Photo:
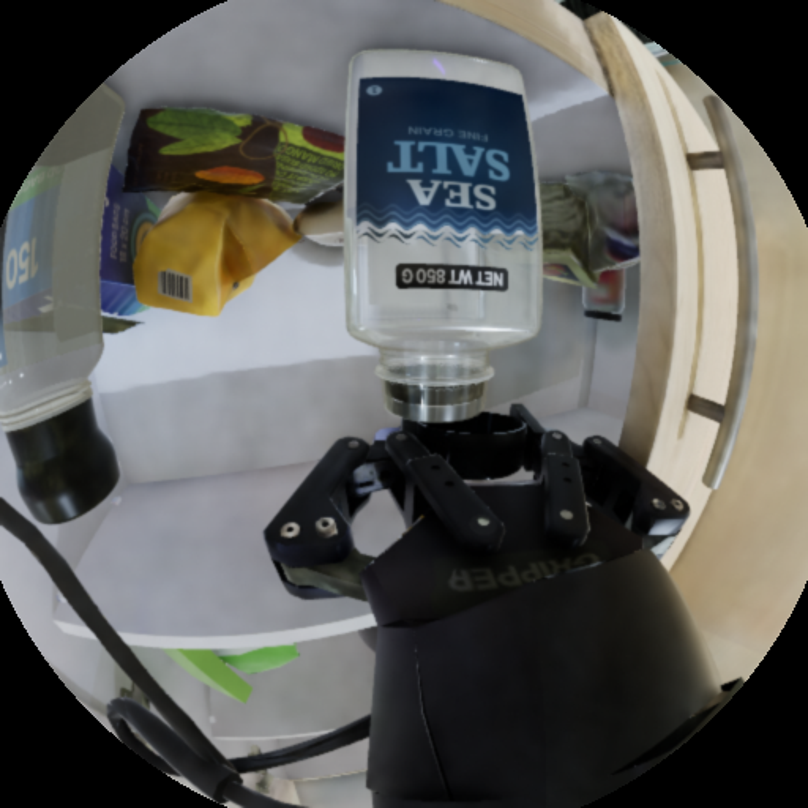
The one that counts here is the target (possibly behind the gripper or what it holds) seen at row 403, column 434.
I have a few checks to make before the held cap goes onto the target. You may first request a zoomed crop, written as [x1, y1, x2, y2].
[290, 230, 600, 540]
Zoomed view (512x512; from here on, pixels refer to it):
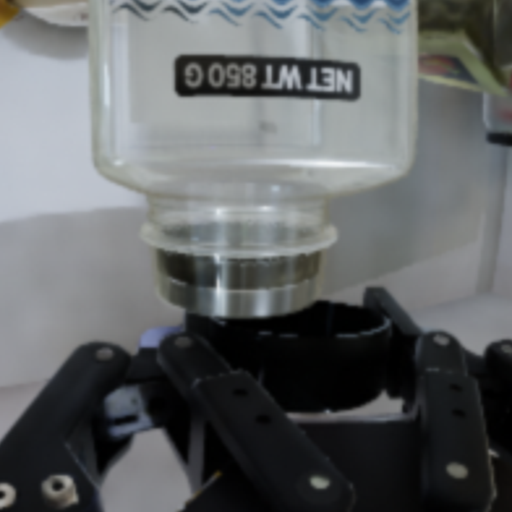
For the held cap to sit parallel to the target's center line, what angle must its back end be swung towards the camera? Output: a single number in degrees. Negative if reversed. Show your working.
Leading end at (299, 314)
20 mm back along its center line: (294, 378)
If it were straight, that would be at (294, 374)
The difference has a component of 5.4 px closer to the camera
At about 1.58 px/mm, that's 5.4 / 1.58 = 3.4 mm
Its back end leans asin(3.4 / 20) = 10° that way, so its leading end points farther from the camera
So: -10
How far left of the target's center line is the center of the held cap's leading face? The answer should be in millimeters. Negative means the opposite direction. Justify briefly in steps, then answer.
Leading end at (299, 314), target at (237, 287)
Gap along the axis ≈ 7.2 mm
Pushed straight on, it lands at (300, 290)
Its miss has a component of 63.0 px right
Scale that way ≈ 3.44 px/mm
Offset = 63.0 / 3.44 = 18.3 mm
So: -18.3
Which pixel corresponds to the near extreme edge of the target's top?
(230, 319)
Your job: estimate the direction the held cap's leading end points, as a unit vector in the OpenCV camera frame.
[0.01, -0.99, -0.16]
